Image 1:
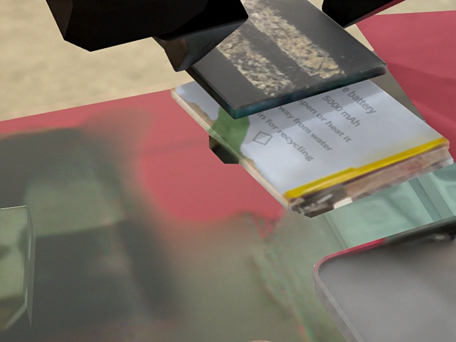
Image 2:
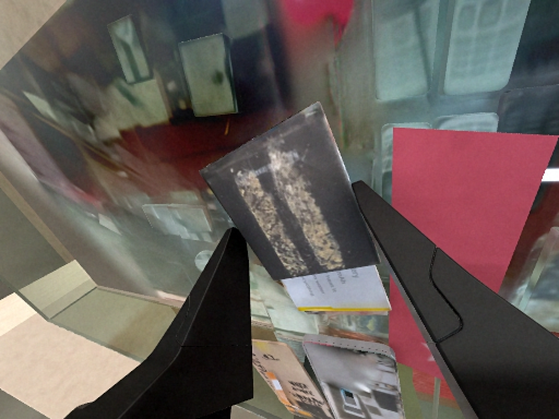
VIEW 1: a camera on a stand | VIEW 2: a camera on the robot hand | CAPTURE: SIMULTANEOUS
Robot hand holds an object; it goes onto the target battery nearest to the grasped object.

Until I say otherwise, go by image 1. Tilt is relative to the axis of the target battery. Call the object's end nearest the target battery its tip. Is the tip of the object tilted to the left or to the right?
The tip is tilted to the left.
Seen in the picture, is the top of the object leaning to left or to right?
right
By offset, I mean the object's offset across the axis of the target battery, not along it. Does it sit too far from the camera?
Yes.
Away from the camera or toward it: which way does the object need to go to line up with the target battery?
toward
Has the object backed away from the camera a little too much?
Yes
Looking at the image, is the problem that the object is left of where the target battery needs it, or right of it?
It's left of it.
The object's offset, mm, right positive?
-15 mm
